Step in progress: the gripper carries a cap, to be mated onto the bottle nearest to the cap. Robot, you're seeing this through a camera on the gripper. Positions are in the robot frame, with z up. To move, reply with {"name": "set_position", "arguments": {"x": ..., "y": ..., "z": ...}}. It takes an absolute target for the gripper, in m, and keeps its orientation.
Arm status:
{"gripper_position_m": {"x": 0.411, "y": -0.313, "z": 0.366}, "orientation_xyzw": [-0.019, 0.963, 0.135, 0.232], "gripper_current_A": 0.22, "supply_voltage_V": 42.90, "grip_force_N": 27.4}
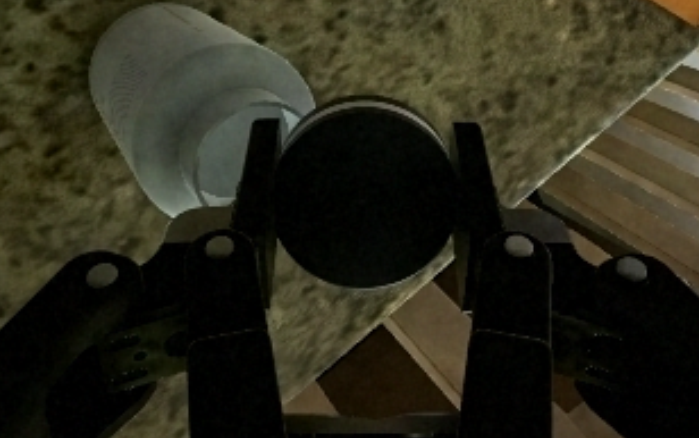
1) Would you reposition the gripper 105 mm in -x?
{"name": "set_position", "arguments": {"x": 0.306, "y": -0.313, "z": 0.366}}

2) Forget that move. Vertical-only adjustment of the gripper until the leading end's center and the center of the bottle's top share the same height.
{"name": "set_position", "arguments": {"x": 0.411, "y": -0.313, "z": 0.346}}
